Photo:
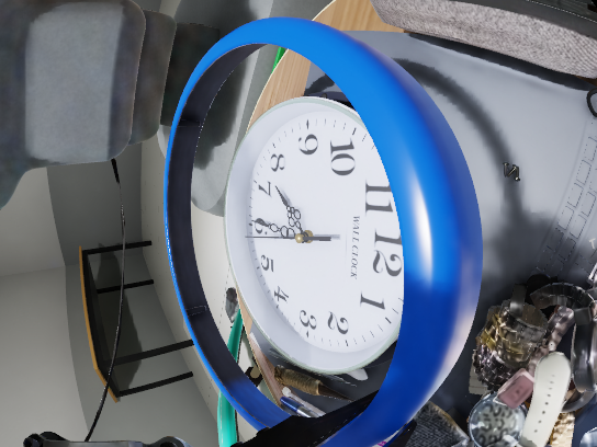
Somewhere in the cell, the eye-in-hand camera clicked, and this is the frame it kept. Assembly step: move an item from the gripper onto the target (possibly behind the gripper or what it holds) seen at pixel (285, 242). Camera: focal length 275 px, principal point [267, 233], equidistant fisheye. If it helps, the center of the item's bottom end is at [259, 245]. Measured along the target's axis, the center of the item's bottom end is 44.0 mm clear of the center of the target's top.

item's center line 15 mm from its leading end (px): [237, 249]
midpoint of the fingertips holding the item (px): [400, 405]
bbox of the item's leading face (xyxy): [190, 32, 481, 433]
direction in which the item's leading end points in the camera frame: [0.82, -0.13, 0.56]
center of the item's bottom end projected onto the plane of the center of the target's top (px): [311, 235]
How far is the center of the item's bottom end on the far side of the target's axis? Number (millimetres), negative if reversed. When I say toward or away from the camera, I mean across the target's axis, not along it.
-32
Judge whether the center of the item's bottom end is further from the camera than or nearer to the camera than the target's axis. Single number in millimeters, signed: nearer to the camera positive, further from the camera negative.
+32
